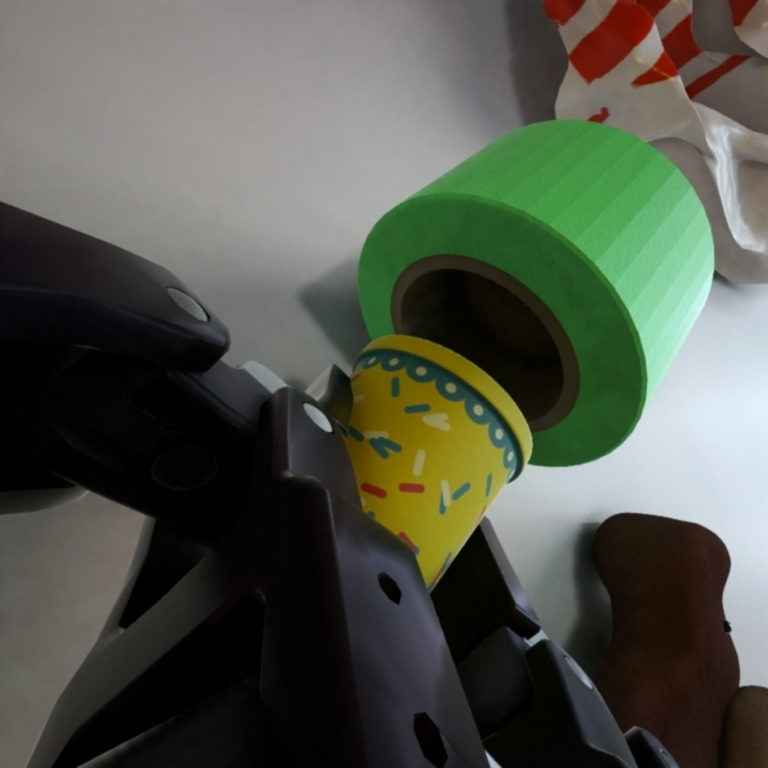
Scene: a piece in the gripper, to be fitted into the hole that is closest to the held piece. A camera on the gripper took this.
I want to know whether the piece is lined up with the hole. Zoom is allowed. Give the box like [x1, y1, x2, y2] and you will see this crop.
[230, 190, 670, 630]
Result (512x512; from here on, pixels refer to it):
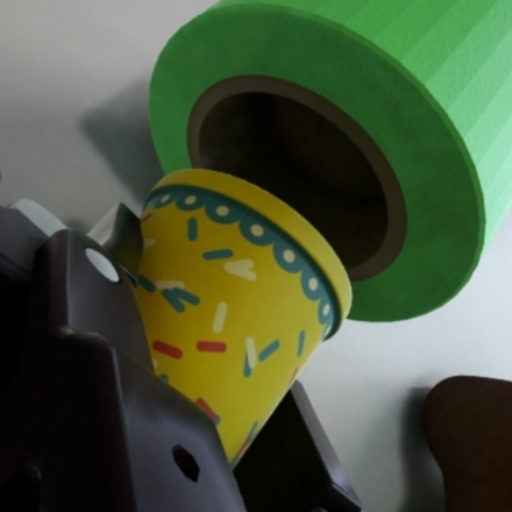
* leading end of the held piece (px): (244, 254)
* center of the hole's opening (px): (282, 188)
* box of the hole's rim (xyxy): [198, 92, 388, 270]
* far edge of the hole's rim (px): (243, 232)
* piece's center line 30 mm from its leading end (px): (161, 369)
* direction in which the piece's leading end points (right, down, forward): [0.57, -0.68, 0.46]
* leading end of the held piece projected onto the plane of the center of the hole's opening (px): (291, 203)
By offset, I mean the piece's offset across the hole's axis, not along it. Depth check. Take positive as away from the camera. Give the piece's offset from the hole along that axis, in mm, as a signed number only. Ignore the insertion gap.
+1.7
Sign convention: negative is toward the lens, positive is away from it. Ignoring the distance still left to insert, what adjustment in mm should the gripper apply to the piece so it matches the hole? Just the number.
-1.7
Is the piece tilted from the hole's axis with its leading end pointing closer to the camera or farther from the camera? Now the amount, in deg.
closer, 1°
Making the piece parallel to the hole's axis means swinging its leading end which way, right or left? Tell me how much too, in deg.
right, 6°
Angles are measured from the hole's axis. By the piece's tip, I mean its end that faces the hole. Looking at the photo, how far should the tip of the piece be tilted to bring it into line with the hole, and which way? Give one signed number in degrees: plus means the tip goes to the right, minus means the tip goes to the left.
6°
